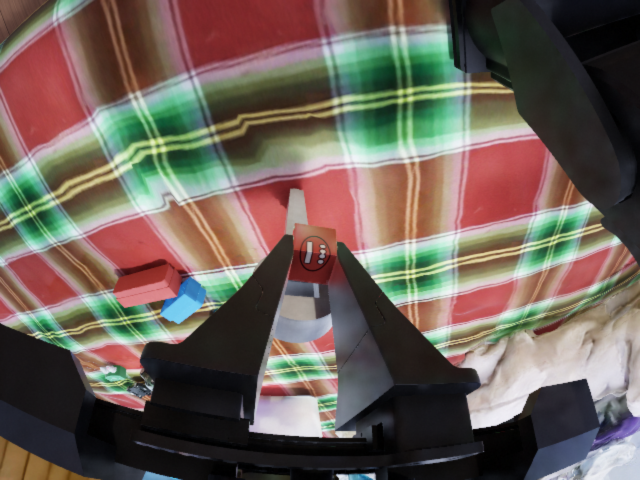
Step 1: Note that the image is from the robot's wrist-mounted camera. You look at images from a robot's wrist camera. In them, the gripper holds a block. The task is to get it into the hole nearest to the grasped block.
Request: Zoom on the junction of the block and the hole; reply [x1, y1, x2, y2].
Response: [230, 210, 360, 340]
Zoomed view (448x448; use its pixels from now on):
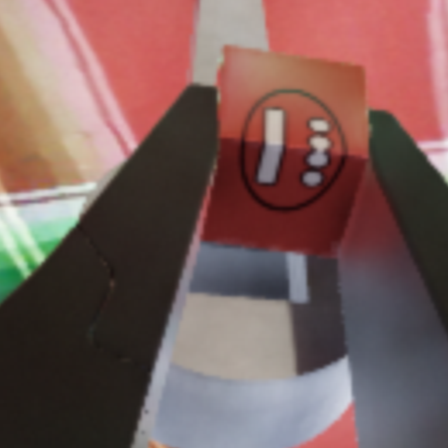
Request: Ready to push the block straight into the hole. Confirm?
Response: Not yet. Twist the block 3° anticlockwise, as seen from its back end. Shift the block 2.4 mm to the left and 4.1 mm away from the viewer. Then slide it straight in.
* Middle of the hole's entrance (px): (238,247)
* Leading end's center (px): (268,202)
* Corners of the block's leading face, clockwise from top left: (202,146), (335,165), (339,261), (194,242)
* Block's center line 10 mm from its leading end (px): (282,144)
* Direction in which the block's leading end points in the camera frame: [-0.20, 0.75, 0.63]
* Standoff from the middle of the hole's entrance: 14.1 mm
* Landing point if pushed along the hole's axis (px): (250,273)
